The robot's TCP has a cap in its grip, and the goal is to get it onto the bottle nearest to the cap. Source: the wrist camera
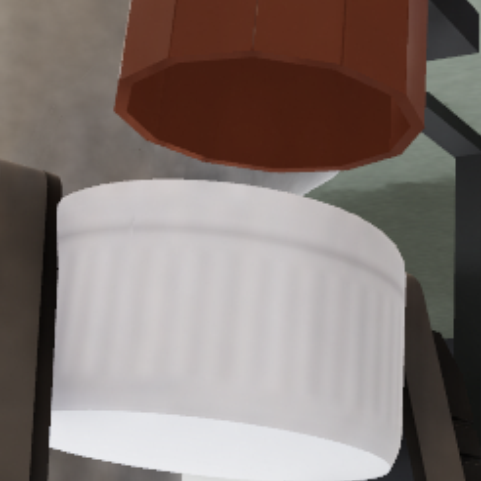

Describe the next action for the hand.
Shift the cap 3.7 mm right and 3.9 mm towards the camera. Then push it straight on.
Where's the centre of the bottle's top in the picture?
(265, 118)
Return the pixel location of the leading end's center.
(218, 243)
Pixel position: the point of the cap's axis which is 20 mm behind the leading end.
(198, 441)
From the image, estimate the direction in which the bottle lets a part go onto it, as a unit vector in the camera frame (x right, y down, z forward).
[0.11, -0.89, 0.44]
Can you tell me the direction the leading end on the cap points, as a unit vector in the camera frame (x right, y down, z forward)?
[0.11, -0.88, 0.46]
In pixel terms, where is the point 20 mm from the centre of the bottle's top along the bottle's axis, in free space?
(248, 305)
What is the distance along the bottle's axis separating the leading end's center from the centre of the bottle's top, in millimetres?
13.0 mm
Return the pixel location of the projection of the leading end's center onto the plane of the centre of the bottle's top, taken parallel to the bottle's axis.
(230, 129)
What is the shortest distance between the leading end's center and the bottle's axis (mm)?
5.4 mm
